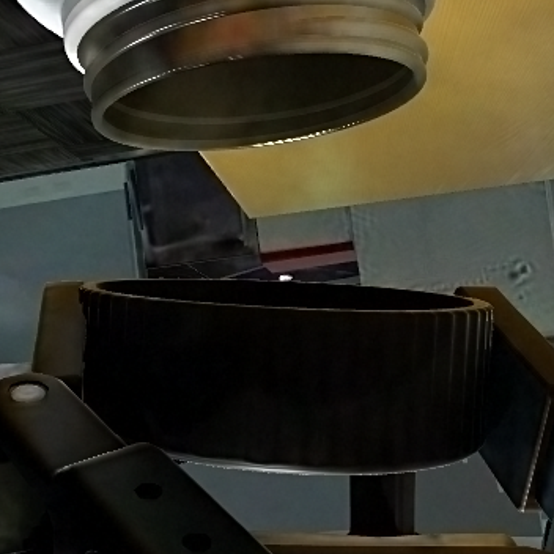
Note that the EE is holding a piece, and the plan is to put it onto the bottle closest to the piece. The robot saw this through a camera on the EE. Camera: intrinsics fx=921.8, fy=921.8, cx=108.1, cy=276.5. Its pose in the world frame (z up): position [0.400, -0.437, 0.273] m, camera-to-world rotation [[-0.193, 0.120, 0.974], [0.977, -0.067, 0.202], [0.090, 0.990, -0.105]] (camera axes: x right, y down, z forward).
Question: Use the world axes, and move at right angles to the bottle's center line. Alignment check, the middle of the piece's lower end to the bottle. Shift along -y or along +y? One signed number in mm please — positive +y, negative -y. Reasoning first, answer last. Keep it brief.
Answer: Move right ≈ -0.6 mm, along [-0.37, 0.93, 0.00]
Move to the far side ≈ 2.5 mm, along [0.93, 0.37, 0.00]
y: -0.6 × 0.93 + 2.5 × 0.37 = 0.4 mm
Answer: 0.4
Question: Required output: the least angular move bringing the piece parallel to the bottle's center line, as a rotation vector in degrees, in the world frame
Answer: [-5, -11, 0]
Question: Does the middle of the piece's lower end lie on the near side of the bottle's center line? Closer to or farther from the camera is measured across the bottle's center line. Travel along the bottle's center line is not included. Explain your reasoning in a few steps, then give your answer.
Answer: Leading end at [278, 291], bottle at [255, 109]
Gap along the axis ≈ 32.5 mm
Pushed straight on, it lands at [258, 105]
Its miss has a component of 3.9 px to the near side
Scale that way ≈ 1.53 px/mm
Offset = 3.9 / 1.53 = 2.5 mm
Answer: Yes
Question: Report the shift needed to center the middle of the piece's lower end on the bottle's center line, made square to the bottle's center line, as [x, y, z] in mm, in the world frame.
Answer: [2.6, 0.4, 0.0]
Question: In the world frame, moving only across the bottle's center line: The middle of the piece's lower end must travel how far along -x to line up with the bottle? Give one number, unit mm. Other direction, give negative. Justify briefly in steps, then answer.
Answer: Move right ≈ -0.6 mm, along [-0.37, 0.93, 0.00]
Move to the far side ≈ 2.5 mm, along [0.93, 0.37, 0.00]
x: -0.6 × -0.37 + 2.5 × 0.93 = 2.5 mm
Answer: -2.5
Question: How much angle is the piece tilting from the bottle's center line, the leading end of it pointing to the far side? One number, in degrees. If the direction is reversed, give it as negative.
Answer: -8
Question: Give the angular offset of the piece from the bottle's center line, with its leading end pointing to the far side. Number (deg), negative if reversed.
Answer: -8
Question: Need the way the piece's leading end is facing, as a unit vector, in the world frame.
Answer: [-0.19, 0.09, -0.98]
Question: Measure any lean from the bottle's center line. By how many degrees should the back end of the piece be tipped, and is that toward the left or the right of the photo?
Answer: 9°, toward the right.
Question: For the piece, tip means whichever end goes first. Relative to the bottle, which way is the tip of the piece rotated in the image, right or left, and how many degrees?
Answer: Right, 9 degrees
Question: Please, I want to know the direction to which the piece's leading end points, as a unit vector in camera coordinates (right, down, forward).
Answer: [0.03, -1.00, -0.06]
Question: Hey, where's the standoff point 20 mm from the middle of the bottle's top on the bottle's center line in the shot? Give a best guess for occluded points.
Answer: [267, 221]
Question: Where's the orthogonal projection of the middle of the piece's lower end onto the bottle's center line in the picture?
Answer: [275, 292]
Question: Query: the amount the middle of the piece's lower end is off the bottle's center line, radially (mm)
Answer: 2.6
